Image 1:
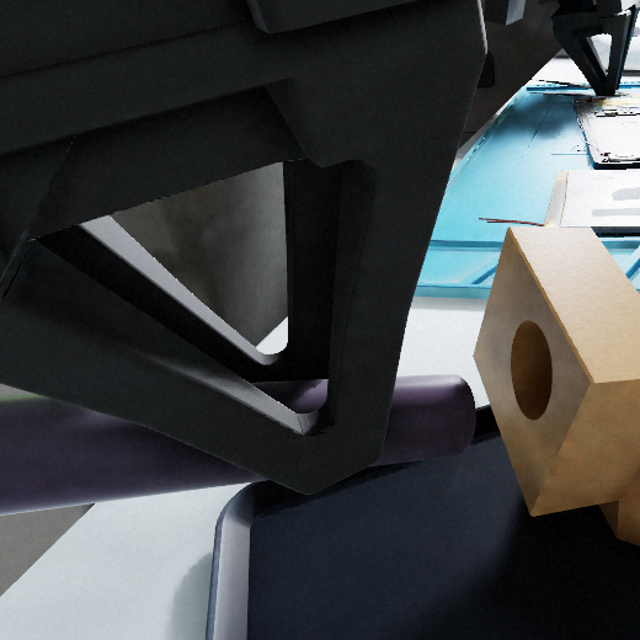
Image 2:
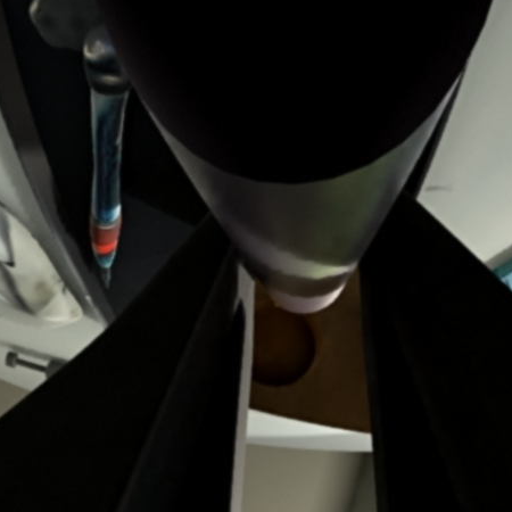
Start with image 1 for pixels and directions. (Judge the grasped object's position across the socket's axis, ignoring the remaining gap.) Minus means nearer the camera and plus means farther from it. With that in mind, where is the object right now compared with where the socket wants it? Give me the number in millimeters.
+11.5 mm

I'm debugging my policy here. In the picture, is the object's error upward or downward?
Downward

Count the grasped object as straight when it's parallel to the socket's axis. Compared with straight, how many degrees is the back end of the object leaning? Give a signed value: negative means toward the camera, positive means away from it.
-10°

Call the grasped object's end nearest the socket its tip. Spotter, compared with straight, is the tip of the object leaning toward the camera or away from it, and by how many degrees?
Away from the camera, 10°
